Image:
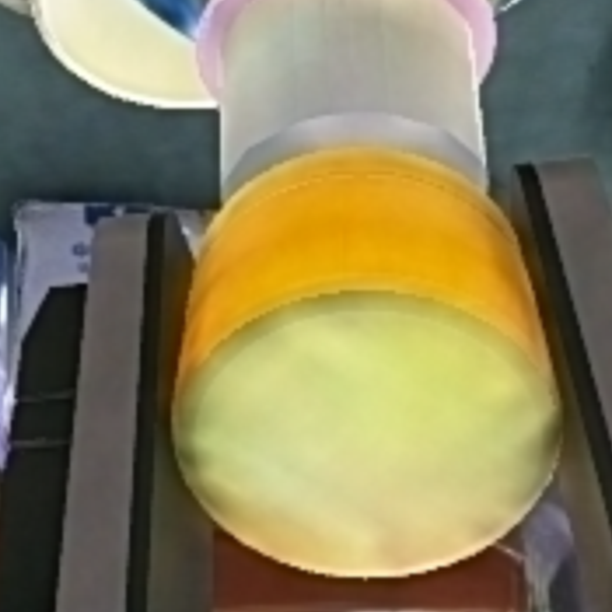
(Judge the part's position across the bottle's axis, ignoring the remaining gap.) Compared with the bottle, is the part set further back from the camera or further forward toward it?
Further back
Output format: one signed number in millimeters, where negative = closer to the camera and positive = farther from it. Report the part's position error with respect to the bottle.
2.1
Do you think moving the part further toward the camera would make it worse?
No
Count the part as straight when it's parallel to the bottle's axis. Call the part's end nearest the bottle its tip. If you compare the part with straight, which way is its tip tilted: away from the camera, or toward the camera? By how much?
Away from the camera, 23 degrees
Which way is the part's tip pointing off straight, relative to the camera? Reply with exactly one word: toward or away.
away
